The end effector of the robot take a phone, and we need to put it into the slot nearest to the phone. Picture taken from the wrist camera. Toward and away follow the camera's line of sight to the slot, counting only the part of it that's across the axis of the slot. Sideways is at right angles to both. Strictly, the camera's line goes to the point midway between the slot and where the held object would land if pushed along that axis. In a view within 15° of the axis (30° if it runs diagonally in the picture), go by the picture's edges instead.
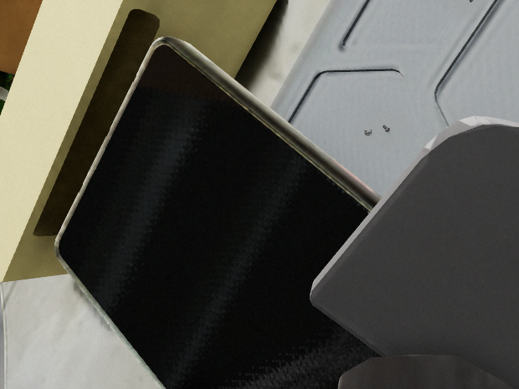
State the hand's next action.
It's lined up and straight, so guide it straight in.
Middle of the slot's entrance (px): (93, 134)
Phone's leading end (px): (109, 150)
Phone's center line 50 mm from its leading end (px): (217, 260)
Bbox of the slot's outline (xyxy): [31, 6, 163, 236]
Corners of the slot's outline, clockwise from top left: (132, 6), (163, 18), (62, 235), (31, 236)
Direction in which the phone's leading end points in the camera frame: [-0.64, -0.64, 0.43]
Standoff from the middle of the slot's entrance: 9 mm
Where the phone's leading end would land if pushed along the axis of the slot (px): (93, 133)
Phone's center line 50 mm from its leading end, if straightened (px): (219, 257)
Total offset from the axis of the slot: 0 mm
